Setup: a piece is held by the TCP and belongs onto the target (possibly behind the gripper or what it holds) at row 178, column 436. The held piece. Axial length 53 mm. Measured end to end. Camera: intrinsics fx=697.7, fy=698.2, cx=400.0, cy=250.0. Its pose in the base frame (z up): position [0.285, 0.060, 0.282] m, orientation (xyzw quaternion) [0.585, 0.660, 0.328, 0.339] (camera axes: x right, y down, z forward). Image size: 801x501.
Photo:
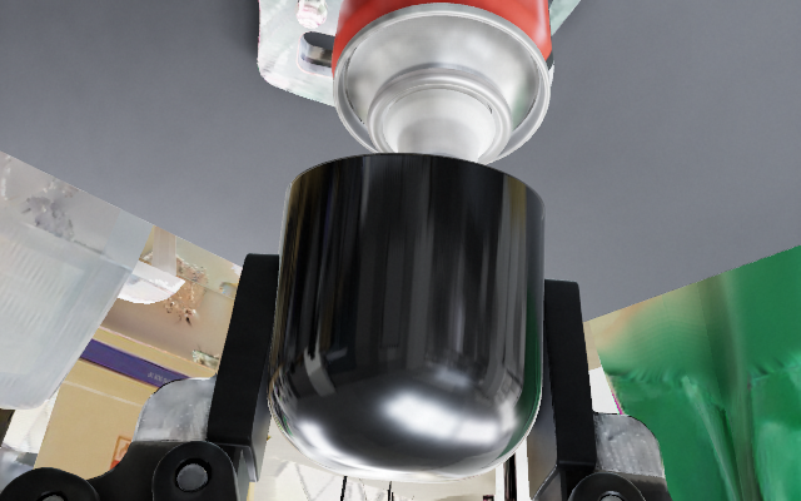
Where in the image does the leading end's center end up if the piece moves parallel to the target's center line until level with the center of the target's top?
[417, 175]
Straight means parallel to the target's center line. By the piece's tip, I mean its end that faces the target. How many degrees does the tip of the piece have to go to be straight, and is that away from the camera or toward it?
15°, away from the camera
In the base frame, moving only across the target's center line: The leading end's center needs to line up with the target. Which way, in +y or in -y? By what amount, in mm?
4 mm +y
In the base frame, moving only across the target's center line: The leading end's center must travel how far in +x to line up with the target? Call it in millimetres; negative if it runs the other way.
0
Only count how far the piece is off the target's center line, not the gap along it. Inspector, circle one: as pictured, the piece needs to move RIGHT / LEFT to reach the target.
Right
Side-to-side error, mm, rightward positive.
-4 mm
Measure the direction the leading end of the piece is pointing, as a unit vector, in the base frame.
[-0.26, -0.01, -0.97]
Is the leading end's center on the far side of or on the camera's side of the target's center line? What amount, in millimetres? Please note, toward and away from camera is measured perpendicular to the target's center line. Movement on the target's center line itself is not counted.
1 mm to the camera's side
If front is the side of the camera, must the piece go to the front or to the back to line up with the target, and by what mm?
To the back, 1 mm.
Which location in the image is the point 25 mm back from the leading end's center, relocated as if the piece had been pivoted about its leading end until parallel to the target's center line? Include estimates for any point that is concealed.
[407, 318]
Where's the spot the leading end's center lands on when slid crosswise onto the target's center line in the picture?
[435, 214]
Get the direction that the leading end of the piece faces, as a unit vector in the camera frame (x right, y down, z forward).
[0.07, -0.94, 0.32]
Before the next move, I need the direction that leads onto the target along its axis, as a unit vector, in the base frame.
[0.00, 0.00, -1.00]
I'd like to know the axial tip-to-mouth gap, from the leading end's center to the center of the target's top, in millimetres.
10
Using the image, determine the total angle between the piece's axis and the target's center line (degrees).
15
